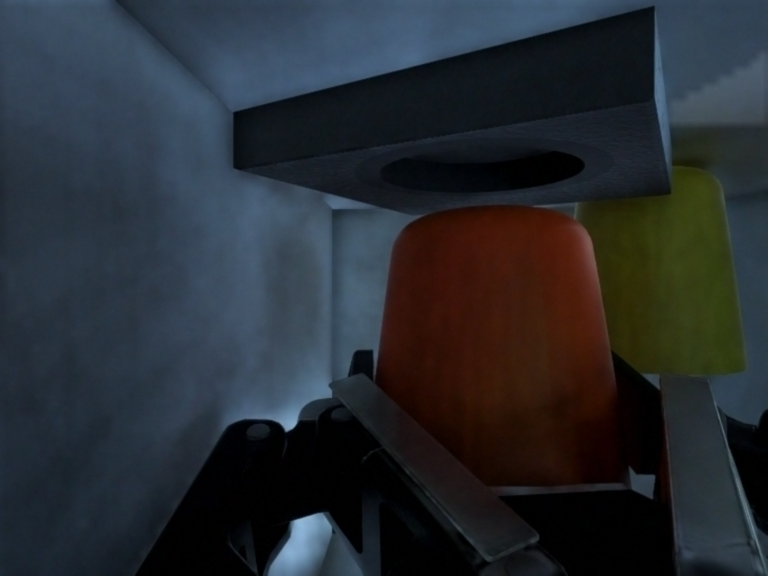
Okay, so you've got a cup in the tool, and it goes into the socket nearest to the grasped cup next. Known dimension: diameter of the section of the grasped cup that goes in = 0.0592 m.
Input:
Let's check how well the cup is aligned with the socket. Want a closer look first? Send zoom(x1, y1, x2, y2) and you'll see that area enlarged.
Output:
zoom(270, 70, 740, 540)
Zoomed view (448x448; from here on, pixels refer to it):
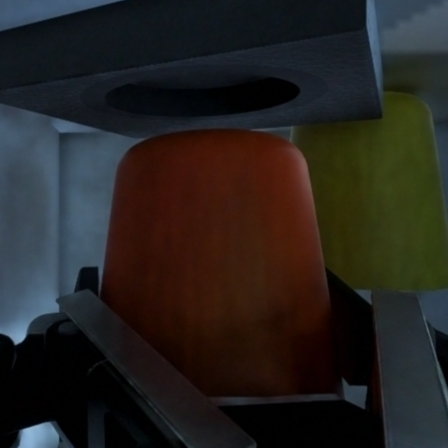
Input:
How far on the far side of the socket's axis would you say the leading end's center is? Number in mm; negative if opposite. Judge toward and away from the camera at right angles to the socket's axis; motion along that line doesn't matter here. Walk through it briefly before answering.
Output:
Leading end at x=207, y=144, socket at x=198, y=99
Gap along the axis ≈ 13.7 mm
Pushed straight in, it lands at x=207, y=101
Its miss has a component of 2.4 px away from the camera
Scale that way ≈ 0.68 px/mm
Offset = 2.4 / 0.68 = 3.5 mm
Final answer: 3.5
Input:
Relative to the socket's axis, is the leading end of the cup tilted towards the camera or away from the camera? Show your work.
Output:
If it were straight, the cup would be seen about 83° from end-on
It's seen about 78° from end-on
Its tail end leans 83 - 78 = 5° towards the camera, so its leading end points away from the camera
Final answer: away
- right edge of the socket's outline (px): x=298, y=95
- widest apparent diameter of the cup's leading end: 154 px
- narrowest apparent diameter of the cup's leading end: 33 px
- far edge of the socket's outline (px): x=199, y=116
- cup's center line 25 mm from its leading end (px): x=208, y=221
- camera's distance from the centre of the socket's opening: 15.8 cm
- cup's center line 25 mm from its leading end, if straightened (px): x=207, y=221
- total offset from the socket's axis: 4.6 mm
